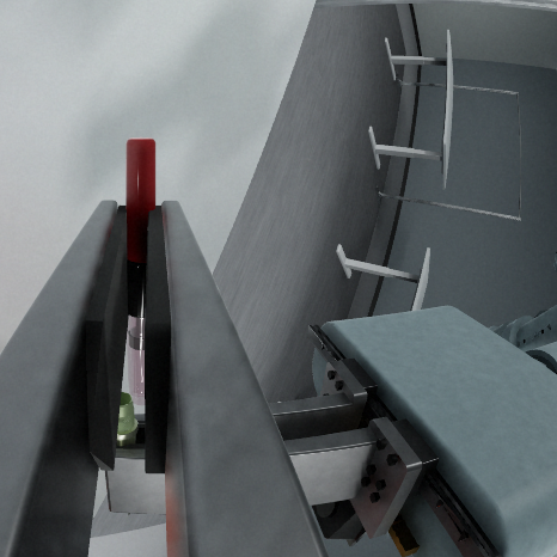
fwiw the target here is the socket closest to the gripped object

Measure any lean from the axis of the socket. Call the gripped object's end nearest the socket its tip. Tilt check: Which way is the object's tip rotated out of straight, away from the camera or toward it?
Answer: The tip is rotated 5° away from the camera.

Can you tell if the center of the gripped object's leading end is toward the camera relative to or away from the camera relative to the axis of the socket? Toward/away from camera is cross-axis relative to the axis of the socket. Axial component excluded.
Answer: toward

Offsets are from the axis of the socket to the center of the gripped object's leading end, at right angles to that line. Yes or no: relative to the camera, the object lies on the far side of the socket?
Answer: No
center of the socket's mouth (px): (119, 398)
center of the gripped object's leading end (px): (141, 399)
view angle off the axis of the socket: 53°
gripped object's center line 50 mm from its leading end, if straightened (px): (141, 226)
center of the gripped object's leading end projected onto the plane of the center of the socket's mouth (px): (141, 414)
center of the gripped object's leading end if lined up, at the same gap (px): (119, 383)
